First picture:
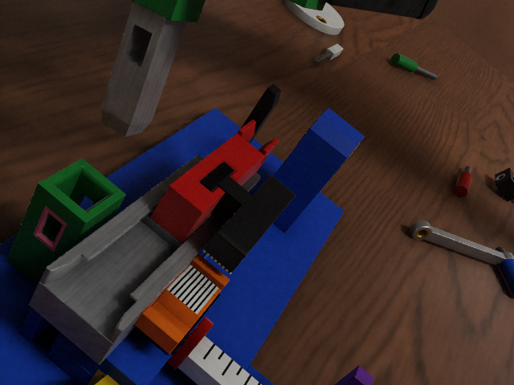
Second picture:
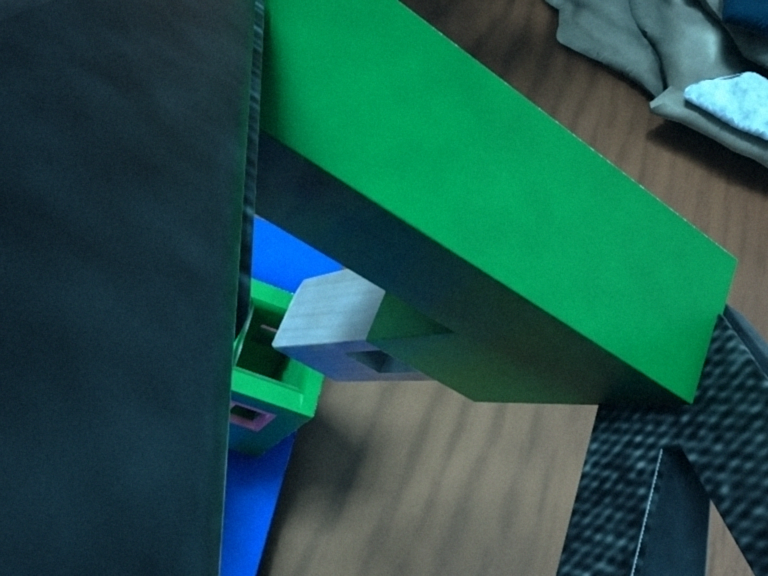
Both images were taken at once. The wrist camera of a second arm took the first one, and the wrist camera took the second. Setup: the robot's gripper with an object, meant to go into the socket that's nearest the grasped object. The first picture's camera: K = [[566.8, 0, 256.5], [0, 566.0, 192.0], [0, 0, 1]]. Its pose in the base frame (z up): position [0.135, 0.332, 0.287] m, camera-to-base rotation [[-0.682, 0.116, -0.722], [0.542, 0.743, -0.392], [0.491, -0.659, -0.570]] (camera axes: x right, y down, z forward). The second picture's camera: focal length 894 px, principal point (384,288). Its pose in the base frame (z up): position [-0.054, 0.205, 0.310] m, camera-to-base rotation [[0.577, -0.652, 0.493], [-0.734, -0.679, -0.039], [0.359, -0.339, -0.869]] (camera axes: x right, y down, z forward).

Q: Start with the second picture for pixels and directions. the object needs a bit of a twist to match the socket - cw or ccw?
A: ccw
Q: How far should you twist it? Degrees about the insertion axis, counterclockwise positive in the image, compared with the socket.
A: +5
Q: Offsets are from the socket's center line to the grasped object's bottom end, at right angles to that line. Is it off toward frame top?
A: No
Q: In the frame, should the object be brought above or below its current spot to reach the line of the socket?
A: Above
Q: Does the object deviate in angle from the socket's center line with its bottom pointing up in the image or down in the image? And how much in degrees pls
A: up, 13 deg
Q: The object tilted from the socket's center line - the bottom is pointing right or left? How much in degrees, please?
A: left, 9 deg
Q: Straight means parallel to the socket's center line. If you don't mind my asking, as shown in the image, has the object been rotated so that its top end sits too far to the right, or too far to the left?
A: Its top end sits 9° too far to the right.
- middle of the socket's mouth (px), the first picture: (84,188)
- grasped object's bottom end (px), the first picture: (122,128)
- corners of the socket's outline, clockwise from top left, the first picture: (54,183), (81,167), (112,193), (86,210)
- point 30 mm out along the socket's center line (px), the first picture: (110,134)
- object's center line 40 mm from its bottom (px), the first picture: (155,26)
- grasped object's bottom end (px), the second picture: (307,332)
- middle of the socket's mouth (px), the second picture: (277,345)
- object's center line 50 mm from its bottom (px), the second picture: (459,313)
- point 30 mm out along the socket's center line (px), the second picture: (318,300)
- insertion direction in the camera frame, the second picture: [-0.36, 0.34, 0.87]
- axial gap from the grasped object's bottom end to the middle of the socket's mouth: 30 mm
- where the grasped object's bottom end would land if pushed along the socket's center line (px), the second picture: (267,373)
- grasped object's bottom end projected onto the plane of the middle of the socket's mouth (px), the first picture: (95,182)
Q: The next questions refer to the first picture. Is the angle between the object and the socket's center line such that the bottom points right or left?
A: right
